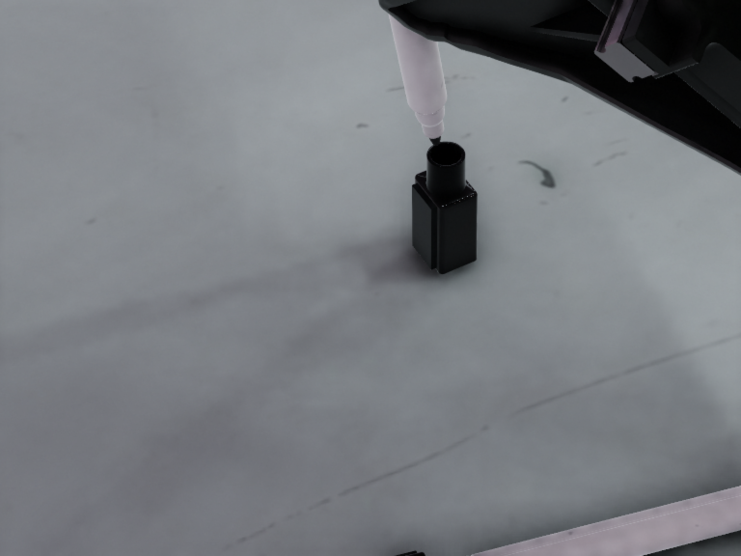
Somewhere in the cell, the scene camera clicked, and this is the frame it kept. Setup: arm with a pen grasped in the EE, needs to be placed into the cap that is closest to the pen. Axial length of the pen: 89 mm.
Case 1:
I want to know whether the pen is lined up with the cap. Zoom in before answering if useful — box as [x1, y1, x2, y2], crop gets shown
[360, 10, 540, 190]
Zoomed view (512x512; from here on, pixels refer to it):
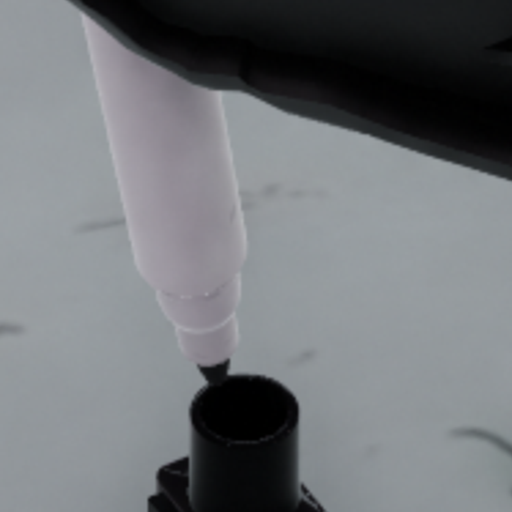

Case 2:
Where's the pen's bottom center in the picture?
[216, 377]

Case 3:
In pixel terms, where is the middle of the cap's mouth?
[244, 410]

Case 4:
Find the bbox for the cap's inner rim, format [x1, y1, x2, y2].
[200, 380, 289, 441]

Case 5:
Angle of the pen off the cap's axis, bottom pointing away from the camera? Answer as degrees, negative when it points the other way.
13

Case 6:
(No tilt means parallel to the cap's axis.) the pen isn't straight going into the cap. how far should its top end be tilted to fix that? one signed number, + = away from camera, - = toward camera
+13°

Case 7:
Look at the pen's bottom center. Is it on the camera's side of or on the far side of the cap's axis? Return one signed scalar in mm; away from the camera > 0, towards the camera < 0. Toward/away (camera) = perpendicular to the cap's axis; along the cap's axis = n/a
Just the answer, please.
0.4

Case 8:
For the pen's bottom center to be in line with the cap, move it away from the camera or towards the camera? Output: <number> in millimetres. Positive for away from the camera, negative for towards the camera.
-0.4

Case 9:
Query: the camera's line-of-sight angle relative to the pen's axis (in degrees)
35

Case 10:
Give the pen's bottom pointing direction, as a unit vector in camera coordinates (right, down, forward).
[0.14, 0.50, 0.86]

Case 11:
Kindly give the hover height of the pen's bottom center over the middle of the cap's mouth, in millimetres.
3.4

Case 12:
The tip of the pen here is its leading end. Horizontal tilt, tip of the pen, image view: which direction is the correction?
Left

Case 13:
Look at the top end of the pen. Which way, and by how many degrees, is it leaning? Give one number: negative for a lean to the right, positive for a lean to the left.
+6°

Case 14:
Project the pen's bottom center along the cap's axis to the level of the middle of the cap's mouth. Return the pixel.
[216, 407]

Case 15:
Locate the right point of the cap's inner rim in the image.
[289, 410]

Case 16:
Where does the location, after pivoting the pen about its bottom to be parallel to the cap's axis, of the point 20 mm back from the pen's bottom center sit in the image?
[215, 196]

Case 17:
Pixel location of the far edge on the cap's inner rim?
[244, 379]
